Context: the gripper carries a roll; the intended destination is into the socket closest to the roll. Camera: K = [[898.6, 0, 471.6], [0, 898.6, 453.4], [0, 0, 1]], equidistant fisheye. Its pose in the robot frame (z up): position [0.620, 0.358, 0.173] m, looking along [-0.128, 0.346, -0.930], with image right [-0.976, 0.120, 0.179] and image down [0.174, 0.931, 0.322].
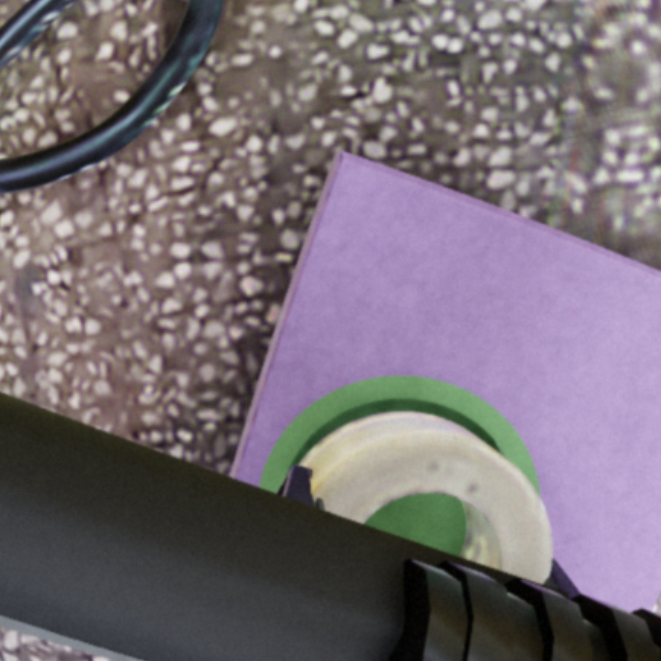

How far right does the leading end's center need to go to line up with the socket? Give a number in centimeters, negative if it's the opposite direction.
0.12

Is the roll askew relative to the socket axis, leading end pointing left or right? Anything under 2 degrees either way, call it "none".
Left

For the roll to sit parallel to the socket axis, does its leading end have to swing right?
Yes

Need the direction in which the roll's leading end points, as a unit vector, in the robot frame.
[0.14, 0.05, -0.99]

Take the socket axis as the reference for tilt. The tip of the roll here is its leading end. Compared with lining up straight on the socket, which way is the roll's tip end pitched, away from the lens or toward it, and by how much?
Away from the lens, 2.2°

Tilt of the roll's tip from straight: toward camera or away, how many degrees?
Away, 2.2°

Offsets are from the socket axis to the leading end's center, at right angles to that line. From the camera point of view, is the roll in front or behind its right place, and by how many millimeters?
In front, 3.1 mm

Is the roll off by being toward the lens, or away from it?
Toward the lens, 3.1 mm.

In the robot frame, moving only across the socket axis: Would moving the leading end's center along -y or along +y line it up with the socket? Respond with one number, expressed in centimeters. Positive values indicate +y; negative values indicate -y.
0.30

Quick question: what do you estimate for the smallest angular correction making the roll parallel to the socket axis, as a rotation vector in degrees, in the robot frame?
[-3, 8, 0]

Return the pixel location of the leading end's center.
(398, 531)

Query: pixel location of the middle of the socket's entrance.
(400, 514)

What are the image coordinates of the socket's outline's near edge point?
(371, 401)

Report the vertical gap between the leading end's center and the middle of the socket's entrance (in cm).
1.38

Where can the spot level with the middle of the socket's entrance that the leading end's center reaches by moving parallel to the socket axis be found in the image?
(390, 500)
